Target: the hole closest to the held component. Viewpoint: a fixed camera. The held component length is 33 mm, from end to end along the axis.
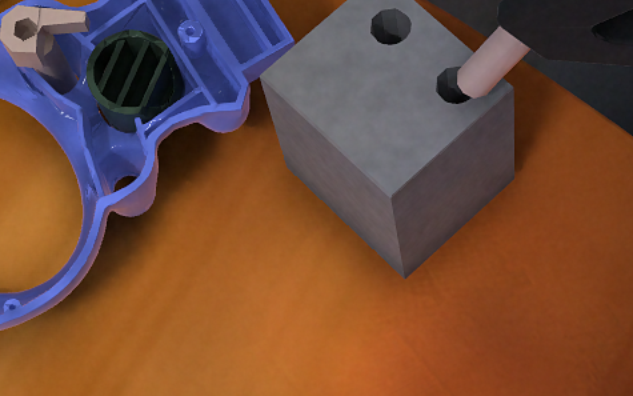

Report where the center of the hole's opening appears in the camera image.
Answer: (456, 84)
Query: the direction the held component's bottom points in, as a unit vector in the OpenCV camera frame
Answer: [-0.35, 0.30, 0.89]
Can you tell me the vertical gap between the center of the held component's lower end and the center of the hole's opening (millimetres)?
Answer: 3.1 mm
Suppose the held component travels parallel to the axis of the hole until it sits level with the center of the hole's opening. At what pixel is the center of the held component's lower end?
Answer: (473, 89)
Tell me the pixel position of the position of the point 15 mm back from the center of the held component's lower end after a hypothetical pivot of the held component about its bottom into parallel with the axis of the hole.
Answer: (471, 38)
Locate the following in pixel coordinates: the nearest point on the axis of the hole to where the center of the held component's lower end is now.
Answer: (455, 76)
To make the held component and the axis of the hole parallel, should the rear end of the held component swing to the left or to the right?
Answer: left
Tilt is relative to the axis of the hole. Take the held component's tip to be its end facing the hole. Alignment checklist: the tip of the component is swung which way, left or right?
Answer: left
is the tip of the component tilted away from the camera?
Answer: yes
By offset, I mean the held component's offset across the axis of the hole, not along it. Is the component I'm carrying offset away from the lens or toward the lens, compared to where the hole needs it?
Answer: It's offset toward the lens.
